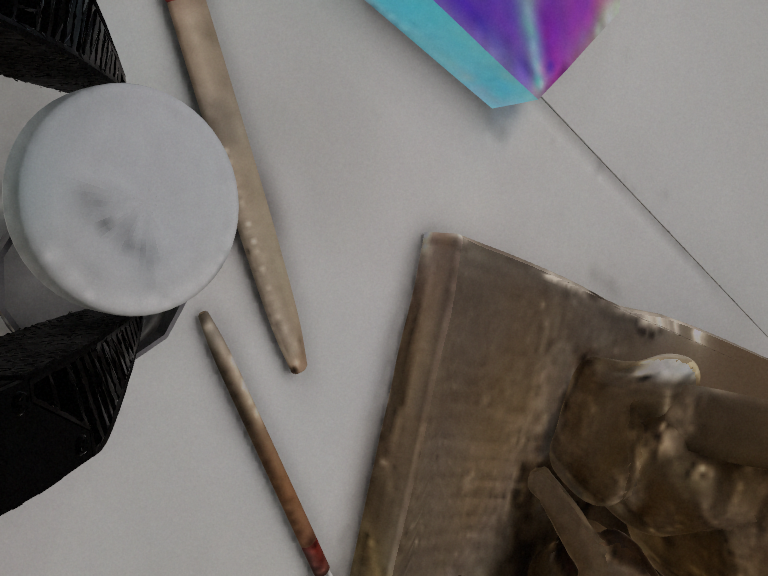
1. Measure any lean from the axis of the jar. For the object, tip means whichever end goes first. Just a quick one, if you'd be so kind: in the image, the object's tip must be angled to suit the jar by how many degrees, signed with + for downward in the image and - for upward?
-2°
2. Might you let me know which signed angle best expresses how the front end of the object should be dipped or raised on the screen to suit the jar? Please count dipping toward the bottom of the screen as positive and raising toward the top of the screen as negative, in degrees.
-2°
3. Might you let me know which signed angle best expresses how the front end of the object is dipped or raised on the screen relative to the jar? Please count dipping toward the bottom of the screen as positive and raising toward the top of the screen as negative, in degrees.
+2°
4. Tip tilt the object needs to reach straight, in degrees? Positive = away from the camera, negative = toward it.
+8°
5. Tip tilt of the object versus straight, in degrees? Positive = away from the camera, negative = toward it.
-8°
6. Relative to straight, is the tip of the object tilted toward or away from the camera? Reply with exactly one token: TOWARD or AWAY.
TOWARD
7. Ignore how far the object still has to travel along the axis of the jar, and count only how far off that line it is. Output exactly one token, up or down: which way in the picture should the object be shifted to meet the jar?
down
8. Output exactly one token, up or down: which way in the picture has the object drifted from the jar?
up
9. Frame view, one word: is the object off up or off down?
up
